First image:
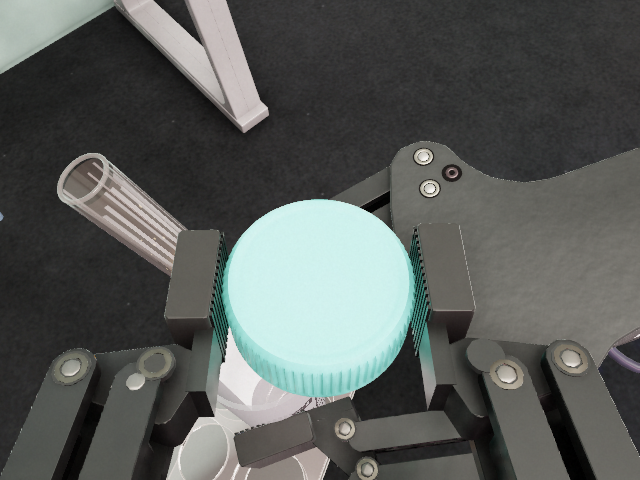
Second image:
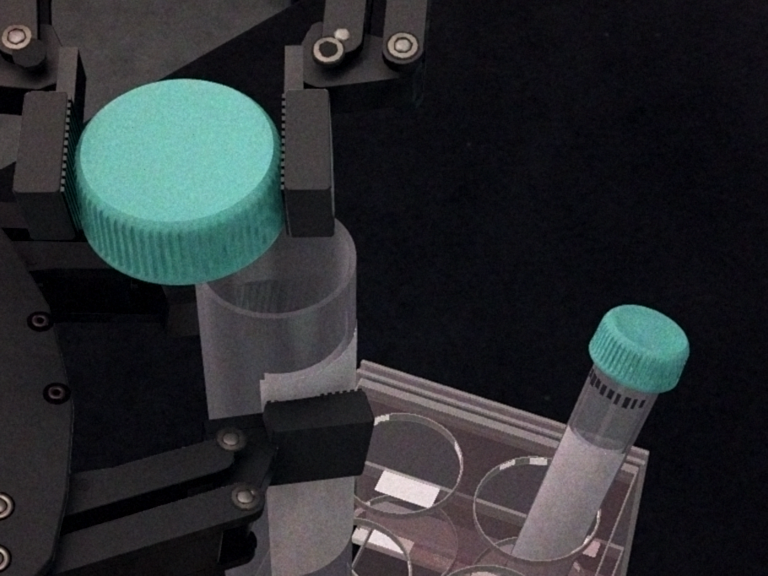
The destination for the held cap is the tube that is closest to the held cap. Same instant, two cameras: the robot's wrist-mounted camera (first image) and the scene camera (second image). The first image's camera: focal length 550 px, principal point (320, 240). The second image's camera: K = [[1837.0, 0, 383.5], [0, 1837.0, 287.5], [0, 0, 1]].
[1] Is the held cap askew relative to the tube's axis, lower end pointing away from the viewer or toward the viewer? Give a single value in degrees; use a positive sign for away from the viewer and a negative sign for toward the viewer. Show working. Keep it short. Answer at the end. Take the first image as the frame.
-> If it were straight, the held cap would be seen about 19° from end-on
It's seen about 22° from end-on
Its back end leans 22 - 19 = 3° away from the viewer, so its lower end points toward the viewer
Answer: -3
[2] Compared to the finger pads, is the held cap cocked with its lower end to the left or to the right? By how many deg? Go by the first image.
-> Right, 1°
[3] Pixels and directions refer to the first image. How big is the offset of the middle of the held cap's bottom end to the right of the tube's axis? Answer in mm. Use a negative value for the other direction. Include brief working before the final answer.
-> Lower end at (319, 307), tube at (255, 343)
Gap along the axis ≈ 15.5 mm
Pushed straight on, it lands at (320, 330)
Its miss has a component of 66.7 px to the right
Scale that way ≈ 4.66 px/mm
Offset = 66.7 / 4.66 = 14.3 mm
Answer: 14.3
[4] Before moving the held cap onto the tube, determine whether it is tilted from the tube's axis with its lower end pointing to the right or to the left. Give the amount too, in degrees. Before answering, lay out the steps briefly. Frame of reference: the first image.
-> Lower end at (319, 307)
10 mm back along its center line: (318, 285)
If it were straight, that would be at (317, 289)
The difference has a component of 1.7 px to the right
At about 5.69 px/mm, that's 1.7 / 5.69 = 0.3 mm
Its back end leans asin(0.3 / 10) = 2° that way, so its lower end points to the left
Answer: Left, 2°
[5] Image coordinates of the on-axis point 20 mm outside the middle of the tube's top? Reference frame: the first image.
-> (241, 314)
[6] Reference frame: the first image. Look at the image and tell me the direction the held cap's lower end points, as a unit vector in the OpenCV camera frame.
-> [0.01, 0.49, 0.87]
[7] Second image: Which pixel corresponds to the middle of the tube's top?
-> (274, 256)
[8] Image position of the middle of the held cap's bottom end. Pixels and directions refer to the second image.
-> (185, 205)
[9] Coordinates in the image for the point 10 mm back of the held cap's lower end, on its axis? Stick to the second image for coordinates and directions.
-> (179, 164)
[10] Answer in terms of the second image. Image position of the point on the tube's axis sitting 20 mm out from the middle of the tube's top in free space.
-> (270, 173)
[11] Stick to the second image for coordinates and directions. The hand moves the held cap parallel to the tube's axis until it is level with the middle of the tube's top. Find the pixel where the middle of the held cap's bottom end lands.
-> (191, 268)
